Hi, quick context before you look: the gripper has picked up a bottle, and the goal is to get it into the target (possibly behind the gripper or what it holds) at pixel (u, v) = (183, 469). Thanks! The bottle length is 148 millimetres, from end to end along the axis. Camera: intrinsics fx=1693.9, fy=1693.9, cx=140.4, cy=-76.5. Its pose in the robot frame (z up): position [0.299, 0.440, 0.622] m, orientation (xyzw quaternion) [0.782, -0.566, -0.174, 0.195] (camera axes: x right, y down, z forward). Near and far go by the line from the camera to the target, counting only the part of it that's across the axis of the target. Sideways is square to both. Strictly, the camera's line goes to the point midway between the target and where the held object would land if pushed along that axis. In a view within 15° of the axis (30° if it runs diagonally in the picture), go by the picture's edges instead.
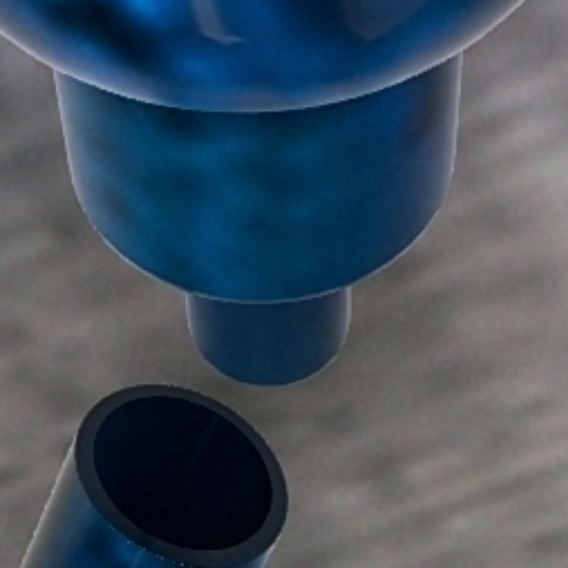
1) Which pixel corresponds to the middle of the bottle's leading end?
(268,322)
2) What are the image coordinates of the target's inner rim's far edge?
(212,409)
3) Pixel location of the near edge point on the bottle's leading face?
(245,389)
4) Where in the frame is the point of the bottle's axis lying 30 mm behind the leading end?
(255,54)
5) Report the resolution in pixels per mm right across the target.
12.6
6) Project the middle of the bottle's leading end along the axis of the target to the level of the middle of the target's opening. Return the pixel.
(204,455)
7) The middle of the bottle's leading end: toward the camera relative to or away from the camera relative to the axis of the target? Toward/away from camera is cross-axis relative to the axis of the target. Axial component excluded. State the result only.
away
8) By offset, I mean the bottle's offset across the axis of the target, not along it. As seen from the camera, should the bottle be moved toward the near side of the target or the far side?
near
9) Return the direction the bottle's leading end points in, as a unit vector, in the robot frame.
[-0.91, -0.36, -0.21]
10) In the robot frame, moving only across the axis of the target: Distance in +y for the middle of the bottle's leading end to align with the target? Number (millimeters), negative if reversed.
+2
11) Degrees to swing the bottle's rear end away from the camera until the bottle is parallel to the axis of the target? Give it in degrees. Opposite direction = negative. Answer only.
+19
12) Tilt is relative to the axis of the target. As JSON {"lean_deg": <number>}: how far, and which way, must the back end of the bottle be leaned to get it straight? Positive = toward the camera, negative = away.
{"lean_deg": -19}
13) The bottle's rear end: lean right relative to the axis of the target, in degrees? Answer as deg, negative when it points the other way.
-16
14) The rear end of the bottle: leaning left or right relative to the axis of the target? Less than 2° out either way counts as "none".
left
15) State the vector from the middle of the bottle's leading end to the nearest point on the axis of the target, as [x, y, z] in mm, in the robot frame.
[0.0, 1.7, 2.0]
